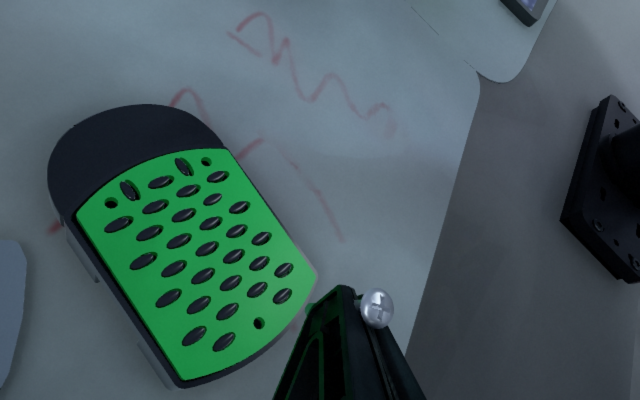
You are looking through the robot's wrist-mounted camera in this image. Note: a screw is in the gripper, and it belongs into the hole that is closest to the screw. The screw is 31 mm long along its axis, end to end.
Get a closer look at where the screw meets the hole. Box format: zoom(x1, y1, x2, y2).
zoom(200, 200, 400, 400)
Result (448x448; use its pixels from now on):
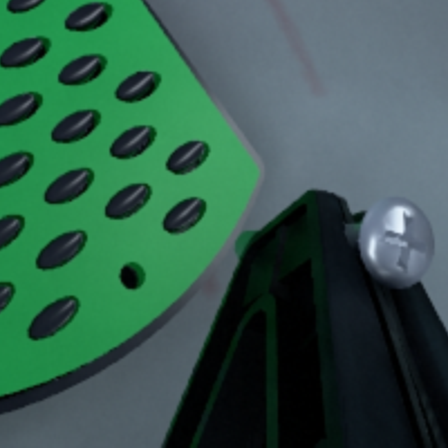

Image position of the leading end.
(249, 247)

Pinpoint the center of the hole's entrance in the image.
(132, 275)

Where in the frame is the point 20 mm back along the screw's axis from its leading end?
(340, 244)

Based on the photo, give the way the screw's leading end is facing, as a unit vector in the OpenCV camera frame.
[-0.46, 0.24, 0.85]

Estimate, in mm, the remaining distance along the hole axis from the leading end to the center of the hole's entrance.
47 mm

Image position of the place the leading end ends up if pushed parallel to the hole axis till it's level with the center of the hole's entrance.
(118, 305)

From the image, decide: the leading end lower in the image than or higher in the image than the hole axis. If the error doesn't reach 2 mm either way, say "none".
lower

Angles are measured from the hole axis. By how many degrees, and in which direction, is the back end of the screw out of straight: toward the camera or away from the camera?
4°, toward the camera

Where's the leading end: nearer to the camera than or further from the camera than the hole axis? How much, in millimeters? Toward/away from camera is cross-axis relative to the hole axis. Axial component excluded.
4 mm nearer

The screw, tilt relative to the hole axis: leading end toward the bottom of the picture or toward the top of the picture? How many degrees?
9° up
